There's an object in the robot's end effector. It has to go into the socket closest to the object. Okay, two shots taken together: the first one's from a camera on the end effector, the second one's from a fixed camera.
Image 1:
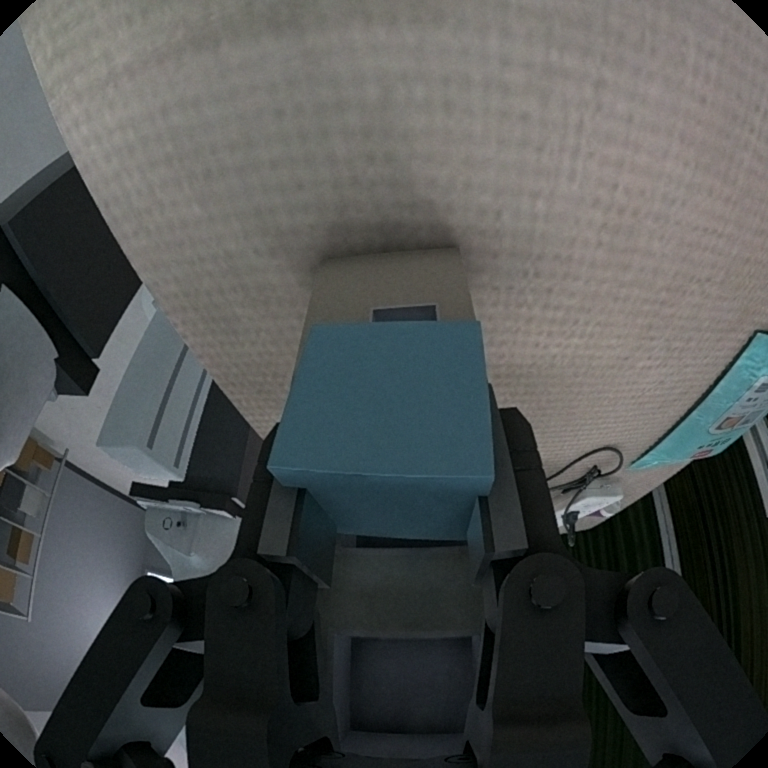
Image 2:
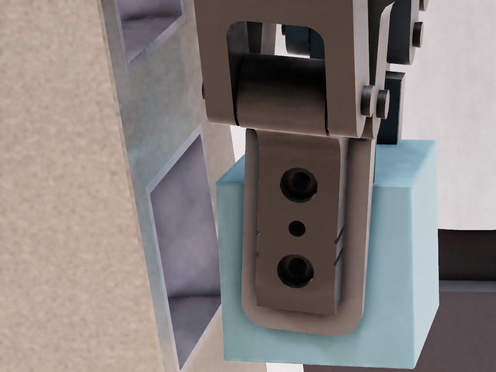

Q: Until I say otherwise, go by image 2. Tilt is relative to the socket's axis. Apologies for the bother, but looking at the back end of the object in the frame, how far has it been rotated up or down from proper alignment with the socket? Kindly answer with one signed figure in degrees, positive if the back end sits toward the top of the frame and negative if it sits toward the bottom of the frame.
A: -5°
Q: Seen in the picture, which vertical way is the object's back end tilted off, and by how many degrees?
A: Down, 5°
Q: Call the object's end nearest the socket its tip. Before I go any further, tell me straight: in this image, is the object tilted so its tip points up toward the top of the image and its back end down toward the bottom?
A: Yes
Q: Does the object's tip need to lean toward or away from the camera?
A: It needs to lean away from the camera.
